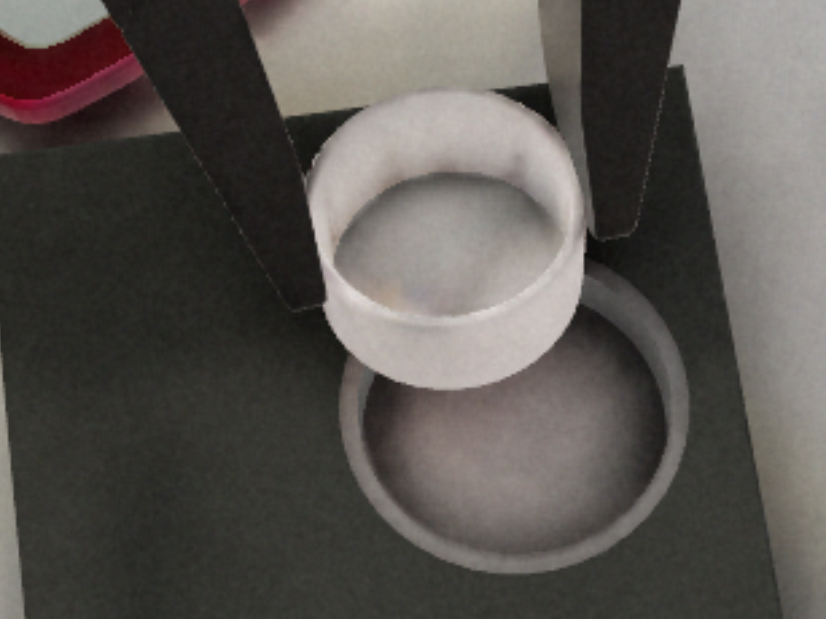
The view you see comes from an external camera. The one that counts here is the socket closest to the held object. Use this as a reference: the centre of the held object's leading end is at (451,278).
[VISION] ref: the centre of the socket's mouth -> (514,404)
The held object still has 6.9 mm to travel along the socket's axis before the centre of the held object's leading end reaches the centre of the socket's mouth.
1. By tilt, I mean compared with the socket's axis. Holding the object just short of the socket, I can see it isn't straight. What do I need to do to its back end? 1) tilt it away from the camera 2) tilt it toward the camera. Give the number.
2

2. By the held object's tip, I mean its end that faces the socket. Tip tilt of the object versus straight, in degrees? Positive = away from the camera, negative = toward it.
-10°

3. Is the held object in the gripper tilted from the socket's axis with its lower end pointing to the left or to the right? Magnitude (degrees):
2° right

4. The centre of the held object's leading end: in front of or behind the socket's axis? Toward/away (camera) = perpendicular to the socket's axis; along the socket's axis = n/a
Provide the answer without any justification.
Behind

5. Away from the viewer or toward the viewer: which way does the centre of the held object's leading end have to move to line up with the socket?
Toward
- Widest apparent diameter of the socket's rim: 314 px
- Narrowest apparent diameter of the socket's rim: 296 px

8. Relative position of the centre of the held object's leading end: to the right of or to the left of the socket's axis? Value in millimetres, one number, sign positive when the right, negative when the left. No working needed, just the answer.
-6.2
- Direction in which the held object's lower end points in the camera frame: [0.03, 0.45, 0.89]
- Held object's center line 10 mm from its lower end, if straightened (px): (449,242)
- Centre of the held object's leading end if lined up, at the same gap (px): (514,383)
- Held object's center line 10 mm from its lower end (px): (445,227)
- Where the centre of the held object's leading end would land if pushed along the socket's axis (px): (452,302)
